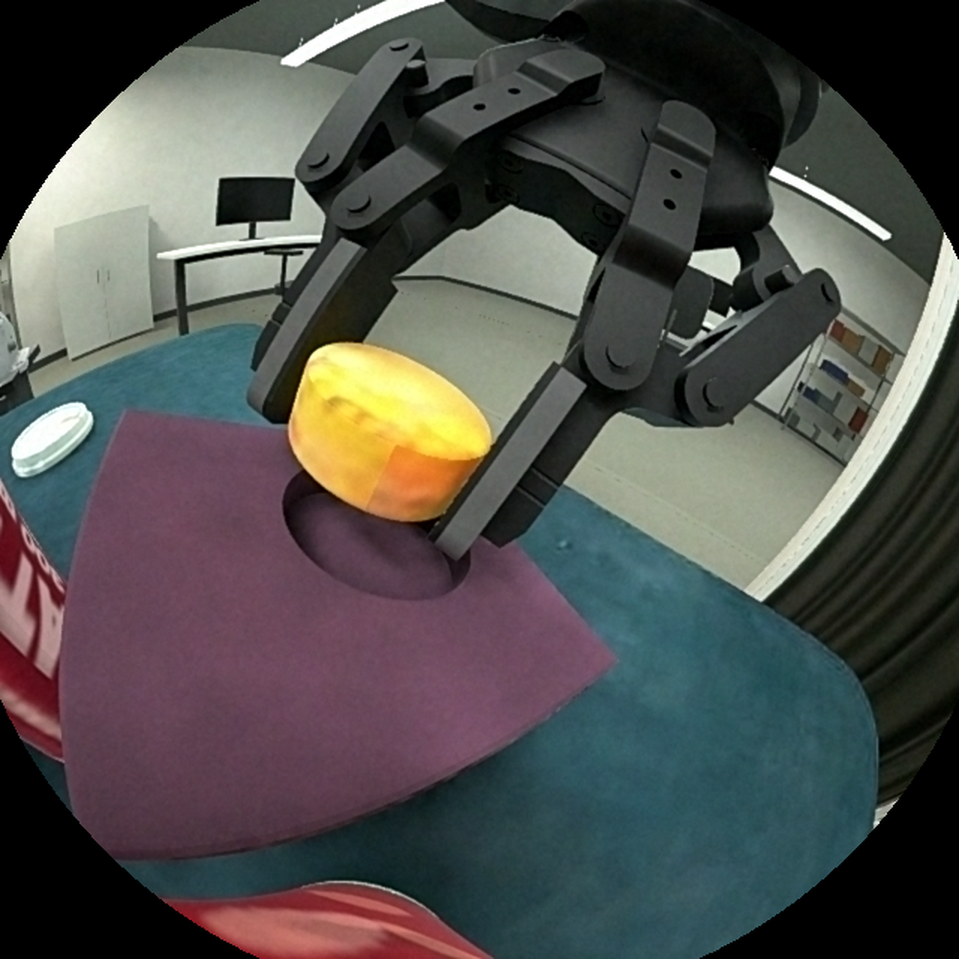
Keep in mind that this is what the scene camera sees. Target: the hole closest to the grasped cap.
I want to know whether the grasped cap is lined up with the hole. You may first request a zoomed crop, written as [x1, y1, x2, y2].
[210, 350, 600, 740]
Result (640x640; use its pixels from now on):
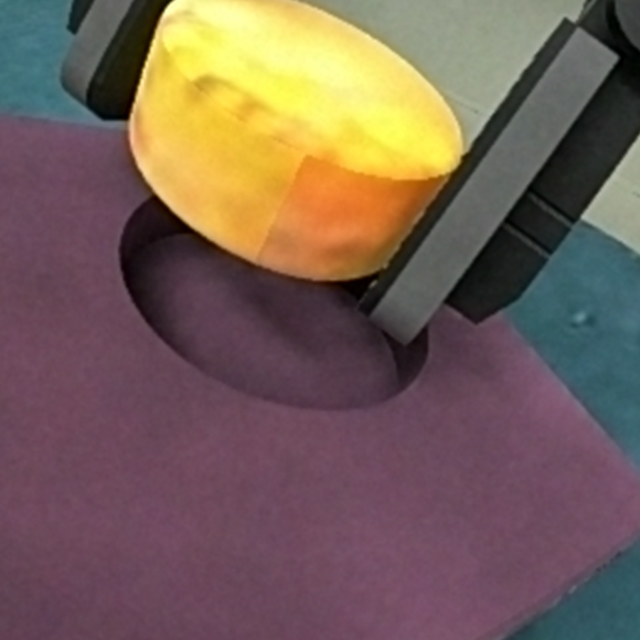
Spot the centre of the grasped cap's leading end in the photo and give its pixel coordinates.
[274, 170]
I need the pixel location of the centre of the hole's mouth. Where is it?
[282, 277]
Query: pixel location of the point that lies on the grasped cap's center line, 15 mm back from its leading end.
[323, 73]
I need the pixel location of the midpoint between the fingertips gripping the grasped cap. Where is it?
[266, 161]
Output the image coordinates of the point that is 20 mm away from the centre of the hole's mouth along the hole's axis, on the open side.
[341, 150]
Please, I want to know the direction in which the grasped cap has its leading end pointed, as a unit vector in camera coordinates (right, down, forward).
[-0.51, 0.71, 0.49]
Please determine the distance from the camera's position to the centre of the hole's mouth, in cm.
8.0 cm
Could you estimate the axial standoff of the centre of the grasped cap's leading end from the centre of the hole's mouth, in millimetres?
12.4 mm
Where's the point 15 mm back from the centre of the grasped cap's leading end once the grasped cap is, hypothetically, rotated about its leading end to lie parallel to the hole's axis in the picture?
[321, 65]
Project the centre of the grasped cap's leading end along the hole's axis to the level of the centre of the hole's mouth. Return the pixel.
[243, 245]
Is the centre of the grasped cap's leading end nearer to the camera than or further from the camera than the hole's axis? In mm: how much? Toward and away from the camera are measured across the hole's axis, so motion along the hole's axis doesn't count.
further, 3.3 mm
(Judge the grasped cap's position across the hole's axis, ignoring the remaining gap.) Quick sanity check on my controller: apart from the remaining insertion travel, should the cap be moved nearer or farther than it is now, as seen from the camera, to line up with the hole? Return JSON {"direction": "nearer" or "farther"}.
{"direction": "nearer"}
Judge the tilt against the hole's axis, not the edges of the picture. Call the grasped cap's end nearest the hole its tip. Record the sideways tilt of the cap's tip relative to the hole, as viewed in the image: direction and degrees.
Left, 2°
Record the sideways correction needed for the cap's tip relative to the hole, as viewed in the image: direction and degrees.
Right, 2°
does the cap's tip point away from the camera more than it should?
yes
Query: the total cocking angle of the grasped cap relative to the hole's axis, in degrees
8°
